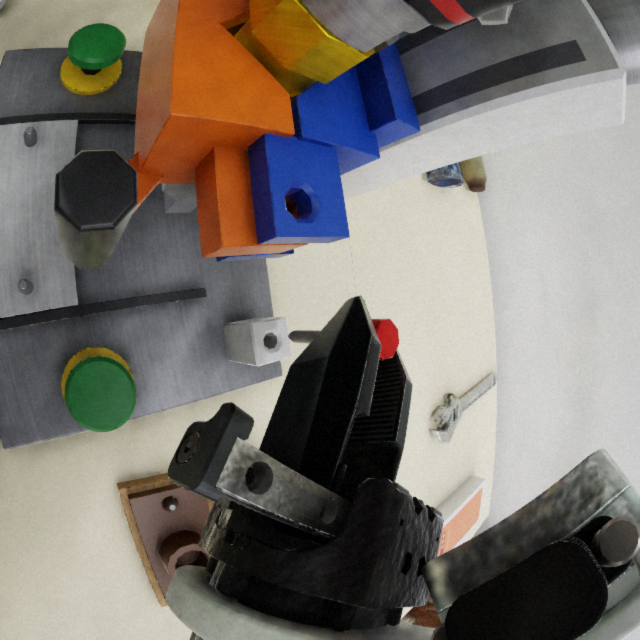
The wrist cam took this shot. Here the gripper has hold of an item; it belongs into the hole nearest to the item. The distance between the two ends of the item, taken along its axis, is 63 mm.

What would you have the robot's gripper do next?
Move the item 3 mm toward the bottom of the picture. Then push it straight in.
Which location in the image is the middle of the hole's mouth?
(272, 341)
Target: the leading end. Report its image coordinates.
(289, 336)
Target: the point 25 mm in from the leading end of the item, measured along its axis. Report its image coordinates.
(321, 337)
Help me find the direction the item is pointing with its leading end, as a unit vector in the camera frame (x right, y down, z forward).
[-0.65, 0.02, 0.76]
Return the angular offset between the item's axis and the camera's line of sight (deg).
35
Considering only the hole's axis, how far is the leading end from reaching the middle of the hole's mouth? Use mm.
17 mm
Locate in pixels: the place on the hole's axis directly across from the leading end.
(290, 342)
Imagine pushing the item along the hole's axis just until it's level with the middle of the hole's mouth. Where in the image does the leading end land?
(271, 335)
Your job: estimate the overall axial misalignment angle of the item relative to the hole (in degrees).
1
